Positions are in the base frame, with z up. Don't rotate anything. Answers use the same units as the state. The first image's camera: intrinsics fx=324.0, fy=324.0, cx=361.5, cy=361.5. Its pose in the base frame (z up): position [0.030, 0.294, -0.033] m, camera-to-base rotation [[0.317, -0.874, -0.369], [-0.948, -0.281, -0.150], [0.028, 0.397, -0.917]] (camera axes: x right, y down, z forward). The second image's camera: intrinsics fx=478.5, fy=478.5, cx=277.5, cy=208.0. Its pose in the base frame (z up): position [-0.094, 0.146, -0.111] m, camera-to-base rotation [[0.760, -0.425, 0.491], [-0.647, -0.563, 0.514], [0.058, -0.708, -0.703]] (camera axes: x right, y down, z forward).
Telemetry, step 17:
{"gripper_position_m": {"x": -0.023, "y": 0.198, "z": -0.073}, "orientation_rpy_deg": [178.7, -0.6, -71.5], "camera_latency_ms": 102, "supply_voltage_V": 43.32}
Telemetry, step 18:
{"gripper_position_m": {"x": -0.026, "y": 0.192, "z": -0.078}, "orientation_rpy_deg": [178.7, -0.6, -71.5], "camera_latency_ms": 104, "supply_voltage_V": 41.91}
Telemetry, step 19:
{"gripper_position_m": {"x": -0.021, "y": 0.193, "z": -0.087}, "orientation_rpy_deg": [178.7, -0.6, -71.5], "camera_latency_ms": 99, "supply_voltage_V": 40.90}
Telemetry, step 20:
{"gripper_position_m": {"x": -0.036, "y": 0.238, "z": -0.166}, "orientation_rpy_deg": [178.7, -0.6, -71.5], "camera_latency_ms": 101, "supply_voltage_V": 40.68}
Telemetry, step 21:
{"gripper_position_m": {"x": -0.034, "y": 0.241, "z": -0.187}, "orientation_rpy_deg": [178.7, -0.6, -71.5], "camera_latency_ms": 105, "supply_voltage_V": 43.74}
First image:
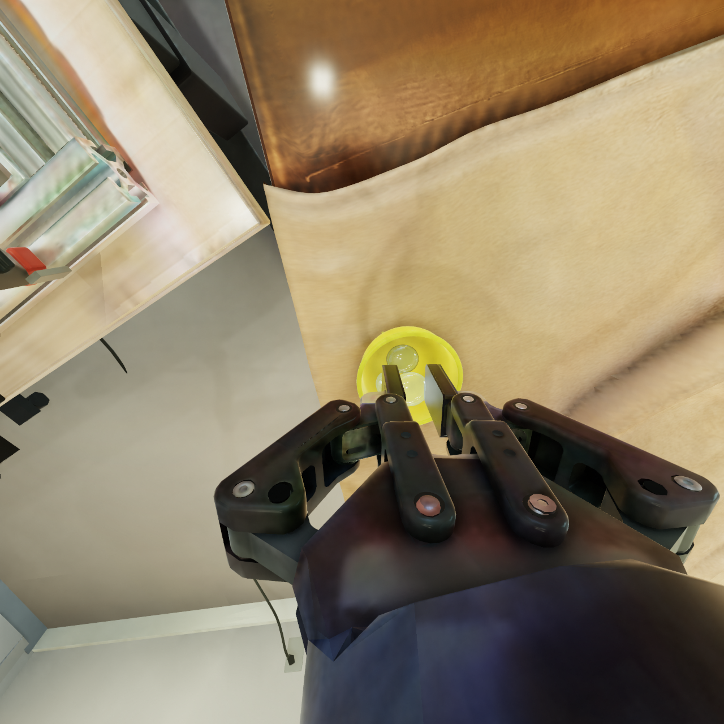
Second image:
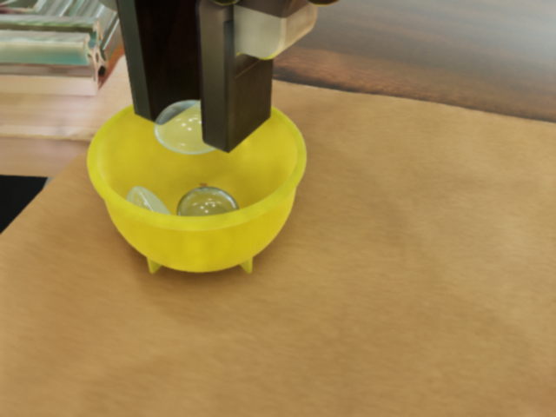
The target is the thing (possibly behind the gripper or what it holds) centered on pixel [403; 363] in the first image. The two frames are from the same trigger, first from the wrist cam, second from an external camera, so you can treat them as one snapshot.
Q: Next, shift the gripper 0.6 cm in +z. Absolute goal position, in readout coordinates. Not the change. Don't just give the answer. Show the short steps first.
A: Now at {"x": -0.034, "y": 0.241, "z": -0.187}
Move by {"x": 0.000, "y": 0.000, "z": 0.006}
x: -0.034 + 0.000 = -0.034
y: 0.241 + 0.000 = 0.241
z: -0.187 + 0.006 = -0.181
So: {"x": -0.034, "y": 0.241, "z": -0.181}
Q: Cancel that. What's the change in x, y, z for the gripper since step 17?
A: {"x": -0.011, "y": 0.043, "z": -0.114}
